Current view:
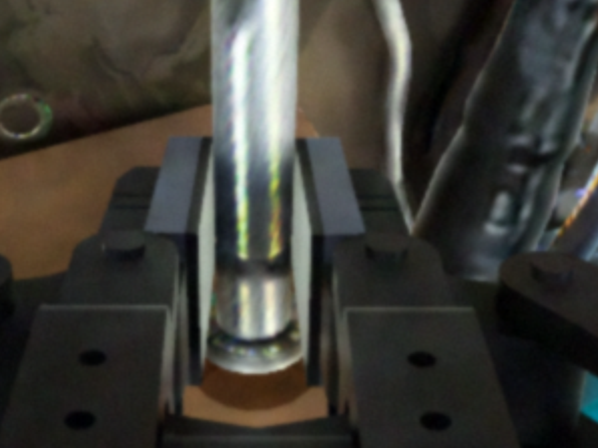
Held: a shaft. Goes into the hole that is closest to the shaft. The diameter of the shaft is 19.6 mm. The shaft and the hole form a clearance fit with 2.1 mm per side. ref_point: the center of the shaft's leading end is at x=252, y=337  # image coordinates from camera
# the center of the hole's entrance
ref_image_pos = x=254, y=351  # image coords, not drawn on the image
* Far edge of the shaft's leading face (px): x=251, y=300
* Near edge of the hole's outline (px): x=256, y=411
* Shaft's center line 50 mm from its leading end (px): x=254, y=67
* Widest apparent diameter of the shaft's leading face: 115 px
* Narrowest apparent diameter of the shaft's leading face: 77 px
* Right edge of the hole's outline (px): x=324, y=349
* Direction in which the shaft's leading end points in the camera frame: [-0.03, 0.89, 0.46]
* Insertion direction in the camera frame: [-0.01, 0.76, 0.65]
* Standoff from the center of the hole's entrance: 3.7 mm
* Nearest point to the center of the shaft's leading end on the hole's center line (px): x=253, y=339
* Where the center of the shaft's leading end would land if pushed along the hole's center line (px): x=253, y=350
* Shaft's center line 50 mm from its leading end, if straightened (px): x=245, y=112
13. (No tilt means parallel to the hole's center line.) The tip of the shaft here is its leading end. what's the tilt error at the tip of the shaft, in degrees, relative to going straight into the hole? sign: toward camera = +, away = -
+13°
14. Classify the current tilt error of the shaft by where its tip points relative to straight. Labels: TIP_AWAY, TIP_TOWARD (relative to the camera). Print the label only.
TIP_TOWARD
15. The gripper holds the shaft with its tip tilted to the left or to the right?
The tip is tilted to the left.
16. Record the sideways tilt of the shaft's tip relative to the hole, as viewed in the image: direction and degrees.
Left, 2°
